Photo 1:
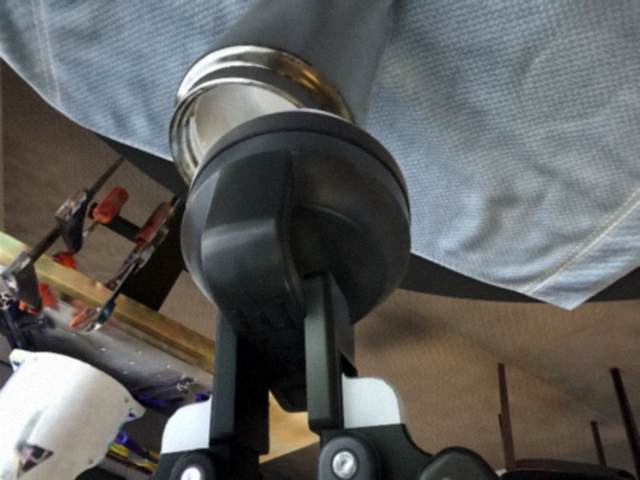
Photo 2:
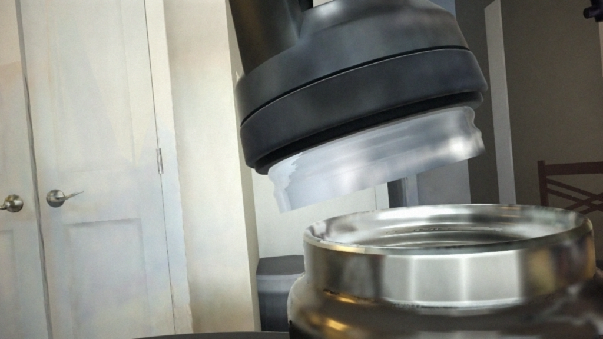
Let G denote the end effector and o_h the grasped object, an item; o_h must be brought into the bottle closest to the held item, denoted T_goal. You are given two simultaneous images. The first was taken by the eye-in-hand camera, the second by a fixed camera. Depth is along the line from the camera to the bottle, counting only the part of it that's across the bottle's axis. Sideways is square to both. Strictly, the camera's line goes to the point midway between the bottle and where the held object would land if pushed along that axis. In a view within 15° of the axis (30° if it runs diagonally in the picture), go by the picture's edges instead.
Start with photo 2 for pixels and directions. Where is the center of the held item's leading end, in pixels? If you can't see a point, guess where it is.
(379, 184)

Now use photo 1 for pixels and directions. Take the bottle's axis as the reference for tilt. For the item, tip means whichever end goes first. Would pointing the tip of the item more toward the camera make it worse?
No

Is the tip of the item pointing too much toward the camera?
No

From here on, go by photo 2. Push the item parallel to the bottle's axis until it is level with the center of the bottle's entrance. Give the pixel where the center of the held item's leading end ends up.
(381, 214)

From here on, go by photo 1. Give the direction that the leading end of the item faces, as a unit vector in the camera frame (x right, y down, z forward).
[0.02, -0.60, 0.80]

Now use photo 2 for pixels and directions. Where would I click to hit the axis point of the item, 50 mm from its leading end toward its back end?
(334, 41)

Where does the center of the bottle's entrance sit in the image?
(434, 220)

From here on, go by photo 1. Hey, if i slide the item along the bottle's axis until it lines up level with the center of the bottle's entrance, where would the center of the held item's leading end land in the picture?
(308, 176)

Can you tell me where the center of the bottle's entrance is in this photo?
(251, 164)

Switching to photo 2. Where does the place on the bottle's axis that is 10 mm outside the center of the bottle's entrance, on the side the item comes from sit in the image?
(431, 184)

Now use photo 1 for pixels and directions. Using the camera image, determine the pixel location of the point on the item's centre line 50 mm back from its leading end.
(294, 272)

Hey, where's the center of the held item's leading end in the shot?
(302, 190)

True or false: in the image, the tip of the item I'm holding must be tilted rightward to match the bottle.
True

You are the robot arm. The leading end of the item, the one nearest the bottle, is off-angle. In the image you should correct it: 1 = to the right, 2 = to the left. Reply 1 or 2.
1

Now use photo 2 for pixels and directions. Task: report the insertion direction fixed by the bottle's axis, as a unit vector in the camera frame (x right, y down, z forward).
[0.08, 1.00, 0.02]

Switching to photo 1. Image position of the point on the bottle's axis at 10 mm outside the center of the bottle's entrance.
(244, 178)

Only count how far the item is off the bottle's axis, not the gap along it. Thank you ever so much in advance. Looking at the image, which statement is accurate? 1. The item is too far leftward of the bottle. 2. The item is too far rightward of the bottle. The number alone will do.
2

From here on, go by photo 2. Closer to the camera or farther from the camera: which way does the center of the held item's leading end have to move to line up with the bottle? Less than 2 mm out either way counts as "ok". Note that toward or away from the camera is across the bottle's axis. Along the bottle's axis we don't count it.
closer

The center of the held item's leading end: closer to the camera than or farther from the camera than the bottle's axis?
farther
